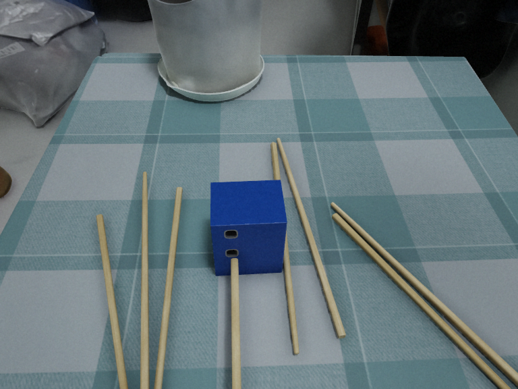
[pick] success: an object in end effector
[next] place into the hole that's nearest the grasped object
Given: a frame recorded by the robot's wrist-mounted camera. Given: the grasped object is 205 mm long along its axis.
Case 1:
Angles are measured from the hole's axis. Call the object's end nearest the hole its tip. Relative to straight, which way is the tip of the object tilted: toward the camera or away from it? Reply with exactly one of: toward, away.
away
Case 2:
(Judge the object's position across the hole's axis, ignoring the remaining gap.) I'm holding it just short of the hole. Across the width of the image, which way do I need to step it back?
To the left.
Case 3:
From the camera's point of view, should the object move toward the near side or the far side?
Toward the near side.
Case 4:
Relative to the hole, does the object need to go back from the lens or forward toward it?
Forward toward the lens, 5 mm.
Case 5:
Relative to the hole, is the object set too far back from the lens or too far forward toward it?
Too far back from the lens, 5 mm.
